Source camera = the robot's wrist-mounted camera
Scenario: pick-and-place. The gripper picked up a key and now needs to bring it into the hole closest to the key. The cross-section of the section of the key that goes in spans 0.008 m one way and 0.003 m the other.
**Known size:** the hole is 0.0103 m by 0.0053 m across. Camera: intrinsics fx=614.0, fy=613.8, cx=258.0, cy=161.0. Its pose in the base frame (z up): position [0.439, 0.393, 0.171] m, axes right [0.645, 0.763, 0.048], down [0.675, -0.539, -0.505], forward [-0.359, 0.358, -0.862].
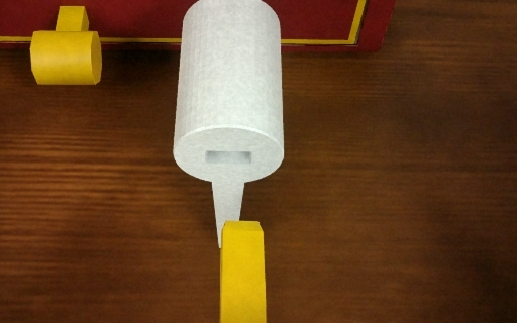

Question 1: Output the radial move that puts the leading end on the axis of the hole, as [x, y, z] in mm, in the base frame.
[-1.9, -2.2, -7.4]
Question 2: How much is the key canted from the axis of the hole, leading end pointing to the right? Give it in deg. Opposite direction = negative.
-1
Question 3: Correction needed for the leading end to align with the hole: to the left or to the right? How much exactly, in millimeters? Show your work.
Leading end at (241, 222), hole at (228, 157)
Gap along the axis ≈ 19.0 mm
Pushed straight in, it lands at (242, 140)
Its miss has a component of 13.7 px to the right
Scale that way ≈ 4.61 px/mm
Offset = 13.7 / 4.61 = 3.0 mm
Final answer: 3.0 mm left
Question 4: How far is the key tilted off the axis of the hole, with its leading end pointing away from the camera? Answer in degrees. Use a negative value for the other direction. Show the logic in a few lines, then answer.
If it were straight, the key would be seen about 65° from end-on
It's seen about 56° from end-on
Its rear end leans 65 - 56 = 9° nearer to the camera, so its leading end points further from the camera
Final answer: 9
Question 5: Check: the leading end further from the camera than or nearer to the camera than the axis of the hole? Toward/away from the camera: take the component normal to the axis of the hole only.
Nearer
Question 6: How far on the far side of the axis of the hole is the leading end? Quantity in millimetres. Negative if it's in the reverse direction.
-7.3
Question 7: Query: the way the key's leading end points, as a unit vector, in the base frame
[-0.76, 0.62, -0.17]
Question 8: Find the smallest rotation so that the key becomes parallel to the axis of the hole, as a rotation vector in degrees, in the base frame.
[6, 7, -1]
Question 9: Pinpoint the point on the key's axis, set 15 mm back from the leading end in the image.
(242, 290)
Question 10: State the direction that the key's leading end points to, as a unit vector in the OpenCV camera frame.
[-0.03, -0.77, 0.64]
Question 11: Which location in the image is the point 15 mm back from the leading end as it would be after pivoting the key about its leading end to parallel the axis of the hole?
(241, 296)
